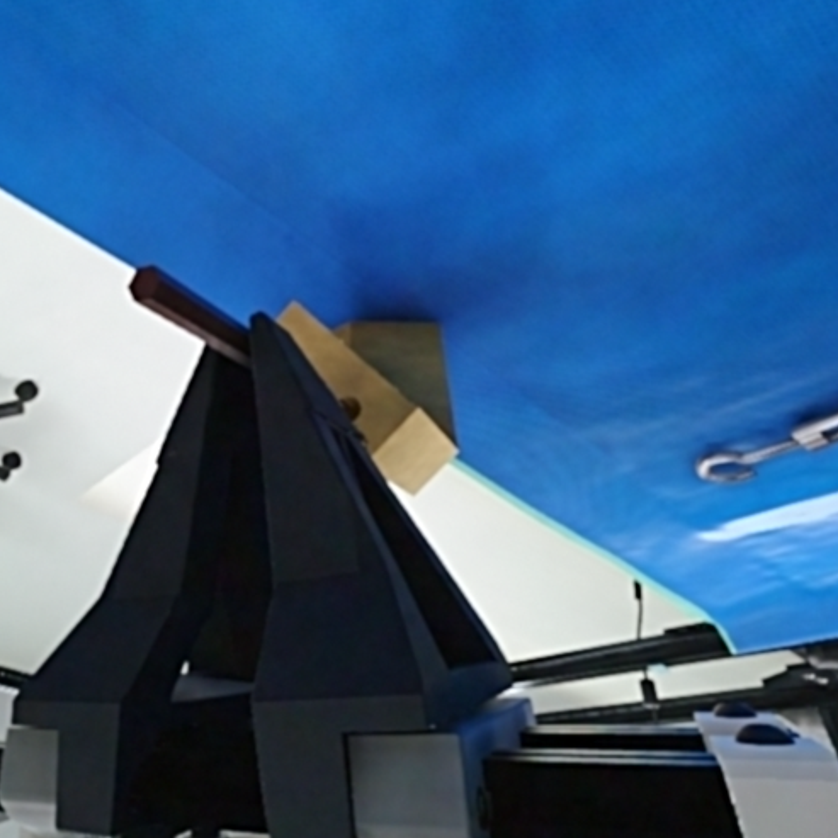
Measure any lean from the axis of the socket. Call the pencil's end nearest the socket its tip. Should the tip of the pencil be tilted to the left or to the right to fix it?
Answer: The tip should be tilted to the left.

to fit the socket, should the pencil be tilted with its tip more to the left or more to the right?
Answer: left

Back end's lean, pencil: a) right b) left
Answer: b

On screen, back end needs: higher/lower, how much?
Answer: Higher, 2.2°

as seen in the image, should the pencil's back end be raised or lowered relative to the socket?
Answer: it should be raised.
